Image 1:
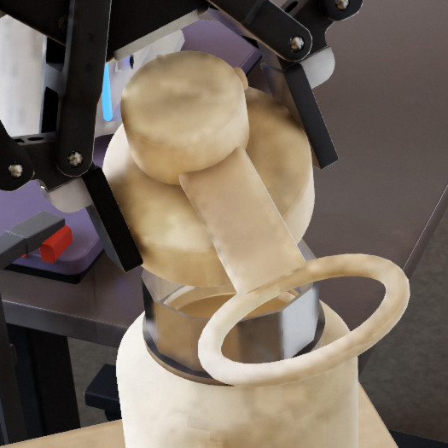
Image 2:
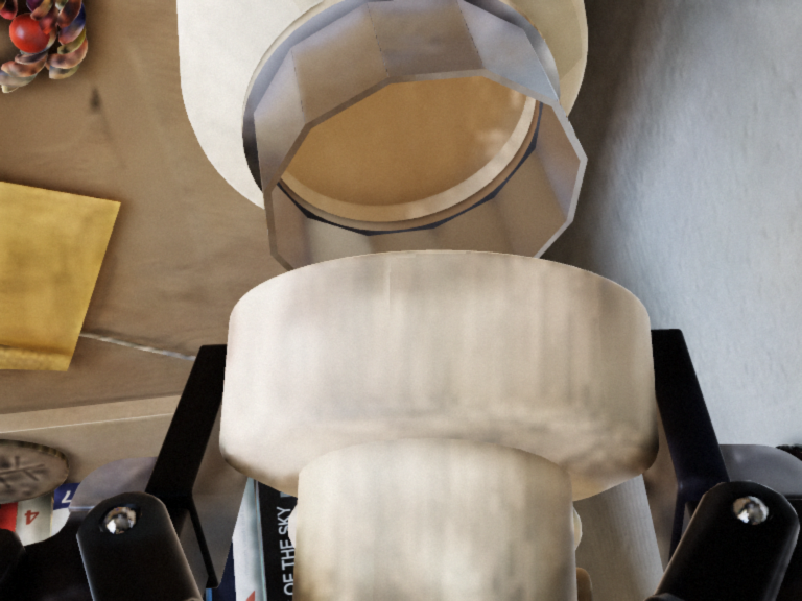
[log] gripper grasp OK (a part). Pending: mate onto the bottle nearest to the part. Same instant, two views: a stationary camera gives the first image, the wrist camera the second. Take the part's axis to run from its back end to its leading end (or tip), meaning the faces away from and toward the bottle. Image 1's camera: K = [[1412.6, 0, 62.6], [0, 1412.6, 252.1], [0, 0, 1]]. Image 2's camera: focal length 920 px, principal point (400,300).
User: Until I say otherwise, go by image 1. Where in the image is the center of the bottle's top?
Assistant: (228,269)

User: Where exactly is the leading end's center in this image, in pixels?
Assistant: (212,201)

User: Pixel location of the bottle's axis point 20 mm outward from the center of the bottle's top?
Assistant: (225,222)

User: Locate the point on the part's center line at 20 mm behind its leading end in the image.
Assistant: (206,168)

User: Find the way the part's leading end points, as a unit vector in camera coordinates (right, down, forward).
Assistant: [0.19, 0.52, 0.83]

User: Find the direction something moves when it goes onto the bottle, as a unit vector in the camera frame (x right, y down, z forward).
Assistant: [0.12, 0.82, 0.56]

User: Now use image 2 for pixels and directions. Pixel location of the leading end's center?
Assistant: (437,329)

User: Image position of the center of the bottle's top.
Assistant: (426,207)

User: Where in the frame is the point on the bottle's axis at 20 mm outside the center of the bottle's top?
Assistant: (449,282)

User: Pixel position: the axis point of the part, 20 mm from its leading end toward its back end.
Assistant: (437,444)

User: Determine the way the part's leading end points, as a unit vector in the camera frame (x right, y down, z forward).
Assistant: [0.01, -0.94, 0.35]

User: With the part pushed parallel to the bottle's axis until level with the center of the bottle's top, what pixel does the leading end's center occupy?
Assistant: (404,209)

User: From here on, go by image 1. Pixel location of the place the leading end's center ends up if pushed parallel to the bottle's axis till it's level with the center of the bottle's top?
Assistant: (217,272)

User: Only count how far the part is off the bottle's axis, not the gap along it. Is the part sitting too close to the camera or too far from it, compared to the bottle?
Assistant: Too close

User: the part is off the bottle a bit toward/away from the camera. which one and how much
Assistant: toward, 1.4 mm

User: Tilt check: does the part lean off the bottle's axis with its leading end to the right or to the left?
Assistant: right

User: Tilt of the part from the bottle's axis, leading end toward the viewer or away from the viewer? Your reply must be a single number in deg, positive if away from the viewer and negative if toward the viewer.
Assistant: 23

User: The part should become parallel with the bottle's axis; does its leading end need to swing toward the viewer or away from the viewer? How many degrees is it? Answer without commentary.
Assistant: 23 degrees toward

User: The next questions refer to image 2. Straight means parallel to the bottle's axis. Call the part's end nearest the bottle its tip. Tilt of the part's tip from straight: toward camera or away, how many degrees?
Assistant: Toward, 19°

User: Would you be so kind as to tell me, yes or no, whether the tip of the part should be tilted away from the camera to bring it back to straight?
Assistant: Yes
